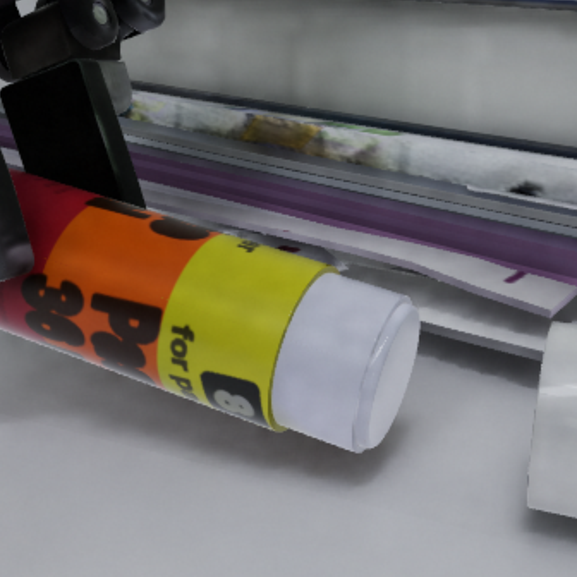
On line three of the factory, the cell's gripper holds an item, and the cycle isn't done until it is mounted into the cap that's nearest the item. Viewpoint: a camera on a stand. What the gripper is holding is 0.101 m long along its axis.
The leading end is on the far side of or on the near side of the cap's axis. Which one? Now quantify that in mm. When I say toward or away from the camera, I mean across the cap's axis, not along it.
Can't tell exactly from this view: somewhere between 15.0 mm to the near side and 2.0 mm to the far side. A closer look or another angle would help.
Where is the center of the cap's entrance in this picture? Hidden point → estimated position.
(541, 412)
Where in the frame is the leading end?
(396, 377)
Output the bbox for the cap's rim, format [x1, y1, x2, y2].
[528, 327, 552, 500]
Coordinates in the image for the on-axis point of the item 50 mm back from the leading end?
(139, 291)
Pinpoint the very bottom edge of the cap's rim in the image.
(529, 501)
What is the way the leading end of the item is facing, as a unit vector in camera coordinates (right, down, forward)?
[0.92, 0.26, -0.28]
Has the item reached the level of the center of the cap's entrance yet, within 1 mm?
No
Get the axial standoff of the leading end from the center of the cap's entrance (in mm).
23.9 mm
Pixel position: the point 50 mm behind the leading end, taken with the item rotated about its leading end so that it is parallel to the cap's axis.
(130, 331)
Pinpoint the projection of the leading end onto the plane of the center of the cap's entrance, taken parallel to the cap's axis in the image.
(542, 402)
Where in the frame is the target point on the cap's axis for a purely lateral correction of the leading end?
(395, 386)
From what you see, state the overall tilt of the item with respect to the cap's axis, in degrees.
9 degrees
